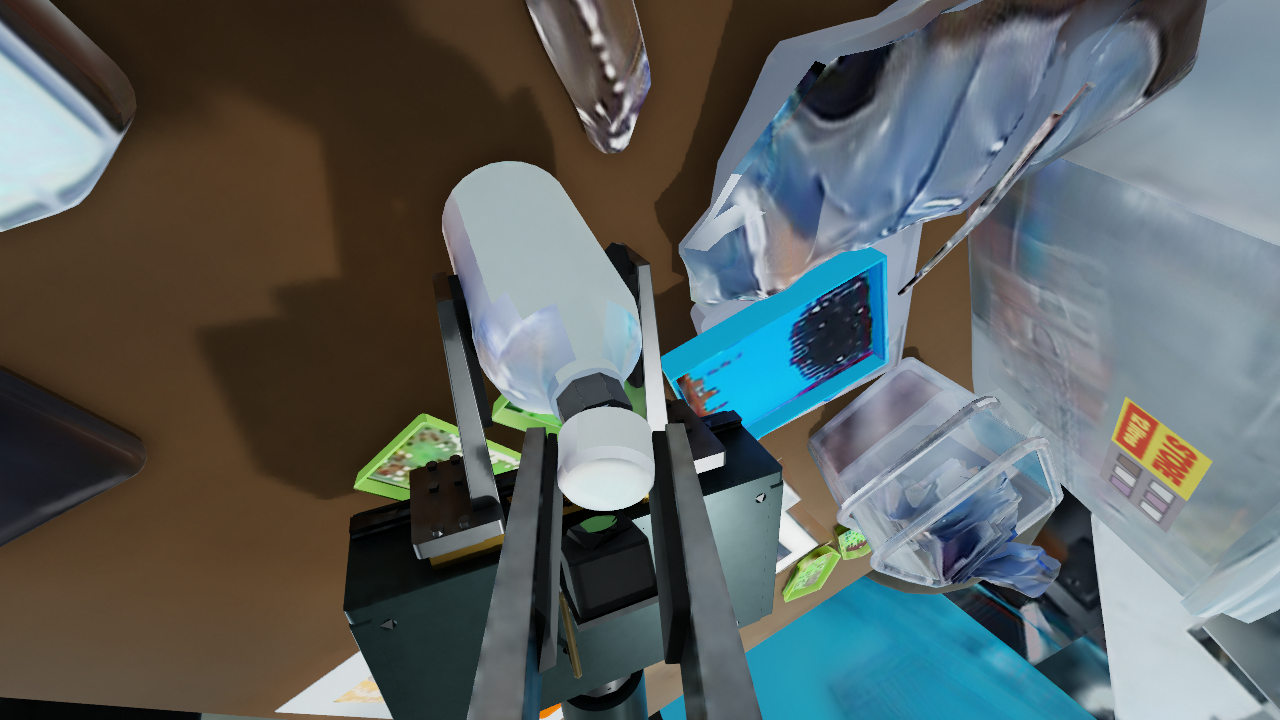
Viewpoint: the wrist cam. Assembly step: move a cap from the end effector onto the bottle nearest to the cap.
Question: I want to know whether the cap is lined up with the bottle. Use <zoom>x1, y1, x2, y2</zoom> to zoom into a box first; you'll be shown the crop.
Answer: <zoom>550, 360, 690, 500</zoom>
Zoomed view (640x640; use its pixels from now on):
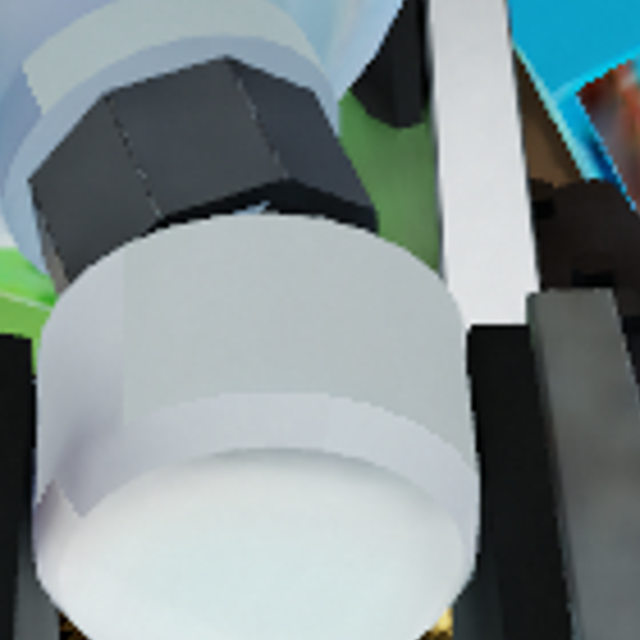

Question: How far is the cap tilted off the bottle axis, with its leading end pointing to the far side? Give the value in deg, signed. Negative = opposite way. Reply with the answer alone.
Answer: 6

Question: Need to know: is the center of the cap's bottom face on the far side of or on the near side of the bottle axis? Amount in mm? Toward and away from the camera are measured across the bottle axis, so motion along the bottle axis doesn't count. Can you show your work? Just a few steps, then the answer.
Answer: Leading end at [254, 362], bottle at [234, 299]
Gap along the axis ≈ 3.4 mm
Pushed straight on, it lands at [233, 314]
Its miss has a component of 13.2 px to the far side
Scale that way ≈ 11.94 px/mm
Offset = 13.2 / 11.94 = 1.1 mm
Answer: 1.1 mm to the far side

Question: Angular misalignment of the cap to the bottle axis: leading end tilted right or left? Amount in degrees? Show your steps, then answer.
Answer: Leading end at [254, 362]
10 mm back along its center line: [261, 523]
If it were straight, that would be at [323, 515]
The difference has a component of 59.7 px left
At about 20.94 px/mm, that's 59.7 / 20.94 = 2.9 mm
Its tail end leans asin(2.9 / 10) = 17° that way, so its leading end points right
Answer: 17° right

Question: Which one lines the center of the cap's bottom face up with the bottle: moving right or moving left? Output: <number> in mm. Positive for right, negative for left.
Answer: 0.4
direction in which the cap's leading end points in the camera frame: [-0.08, -0.67, 0.74]
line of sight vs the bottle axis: 52°
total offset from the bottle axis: 1.2 mm
